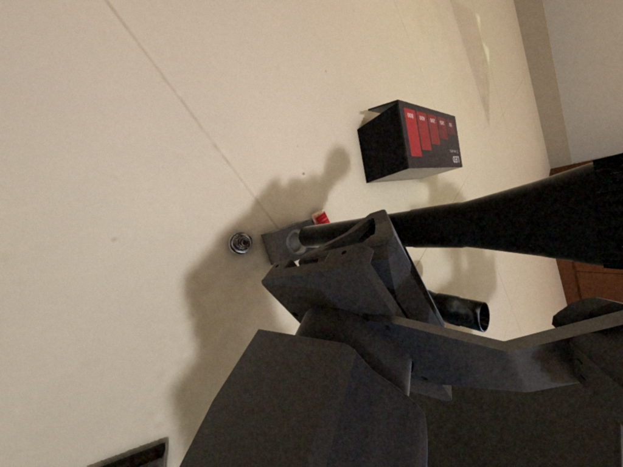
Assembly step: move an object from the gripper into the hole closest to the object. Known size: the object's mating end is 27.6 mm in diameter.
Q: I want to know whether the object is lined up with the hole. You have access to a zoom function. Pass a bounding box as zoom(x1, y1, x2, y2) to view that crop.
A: zoom(260, 170, 360, 270)
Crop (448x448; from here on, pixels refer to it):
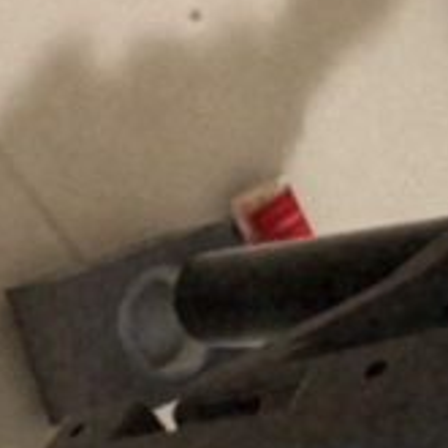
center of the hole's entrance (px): (170, 322)
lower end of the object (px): (212, 299)
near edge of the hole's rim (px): (124, 325)
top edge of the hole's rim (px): (167, 271)
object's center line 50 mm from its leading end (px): (323, 290)
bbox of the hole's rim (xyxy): [124, 271, 213, 373]
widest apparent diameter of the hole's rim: 102 px
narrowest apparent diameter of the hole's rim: 88 px
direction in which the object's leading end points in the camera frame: [-0.58, 0.06, 0.81]
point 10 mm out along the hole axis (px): (187, 321)
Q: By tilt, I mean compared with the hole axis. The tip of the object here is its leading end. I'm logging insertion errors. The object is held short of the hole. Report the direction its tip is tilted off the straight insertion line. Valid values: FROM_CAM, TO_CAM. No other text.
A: TO_CAM
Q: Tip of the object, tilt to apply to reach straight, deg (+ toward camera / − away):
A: -3°
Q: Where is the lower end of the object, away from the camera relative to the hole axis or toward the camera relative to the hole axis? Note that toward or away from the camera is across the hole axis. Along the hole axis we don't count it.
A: away
